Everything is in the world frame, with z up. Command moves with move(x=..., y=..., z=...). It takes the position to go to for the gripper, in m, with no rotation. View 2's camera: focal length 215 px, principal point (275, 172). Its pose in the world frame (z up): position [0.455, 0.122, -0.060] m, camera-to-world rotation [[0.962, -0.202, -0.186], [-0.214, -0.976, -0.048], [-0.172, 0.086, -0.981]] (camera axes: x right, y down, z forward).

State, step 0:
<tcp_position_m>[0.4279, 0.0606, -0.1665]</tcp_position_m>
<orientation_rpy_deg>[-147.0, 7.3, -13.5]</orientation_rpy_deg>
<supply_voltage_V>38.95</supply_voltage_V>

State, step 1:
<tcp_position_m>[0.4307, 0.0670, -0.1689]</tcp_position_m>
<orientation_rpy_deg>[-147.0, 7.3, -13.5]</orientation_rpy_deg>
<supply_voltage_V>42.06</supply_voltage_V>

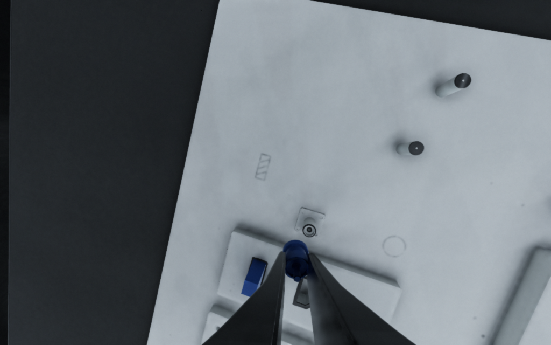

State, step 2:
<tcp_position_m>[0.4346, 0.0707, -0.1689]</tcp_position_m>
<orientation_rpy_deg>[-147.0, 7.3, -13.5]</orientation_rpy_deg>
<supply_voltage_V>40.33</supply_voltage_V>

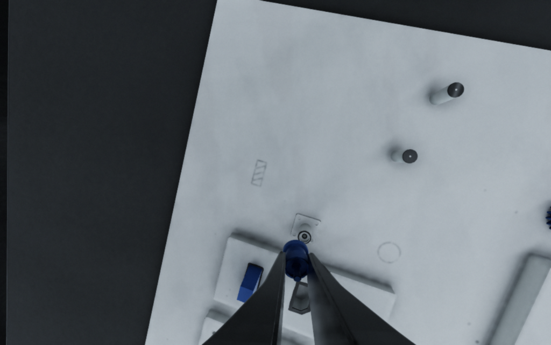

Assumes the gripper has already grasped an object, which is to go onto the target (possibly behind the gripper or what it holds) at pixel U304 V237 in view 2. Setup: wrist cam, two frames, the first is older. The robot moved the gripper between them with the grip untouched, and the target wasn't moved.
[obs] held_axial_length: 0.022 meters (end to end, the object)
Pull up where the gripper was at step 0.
[0.4279, 0.0606, -0.1665]

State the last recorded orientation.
[-147.0, 7.3, -13.5]

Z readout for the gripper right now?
-0.1689

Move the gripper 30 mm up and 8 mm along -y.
move(x=0.4346, y=0.0627, z=-0.1389)
